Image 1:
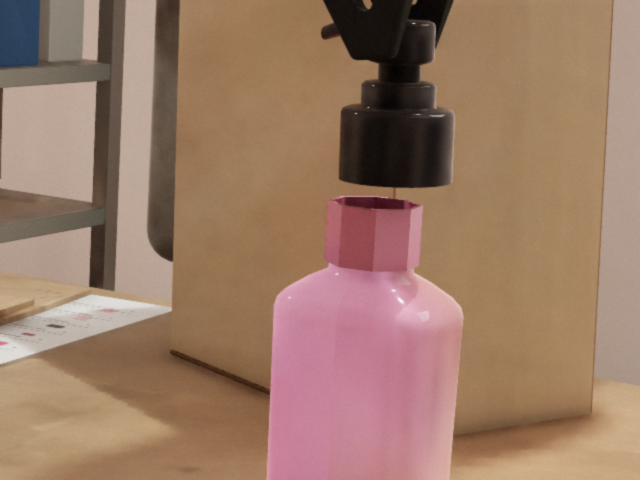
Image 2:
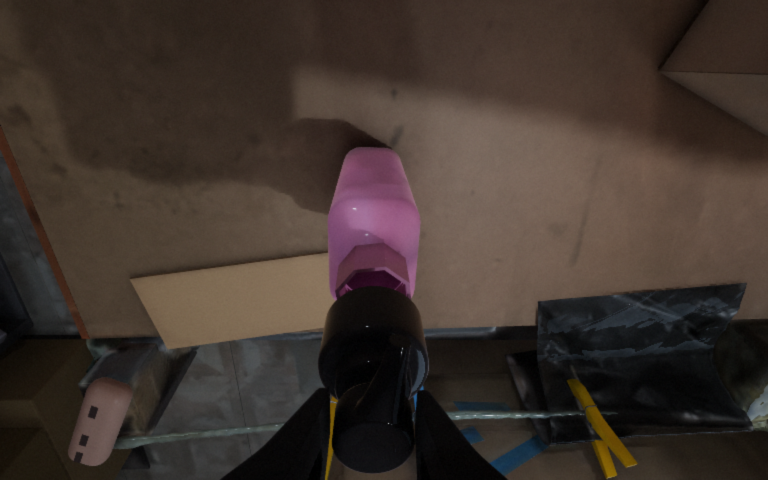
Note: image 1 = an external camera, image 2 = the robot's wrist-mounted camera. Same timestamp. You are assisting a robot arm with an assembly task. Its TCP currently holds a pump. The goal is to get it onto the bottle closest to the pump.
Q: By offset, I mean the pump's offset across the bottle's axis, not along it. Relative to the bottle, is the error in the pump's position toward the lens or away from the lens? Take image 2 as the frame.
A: Away from the lens
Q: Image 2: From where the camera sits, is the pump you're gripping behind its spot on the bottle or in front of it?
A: Behind
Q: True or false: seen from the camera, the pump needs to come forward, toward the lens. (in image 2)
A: True
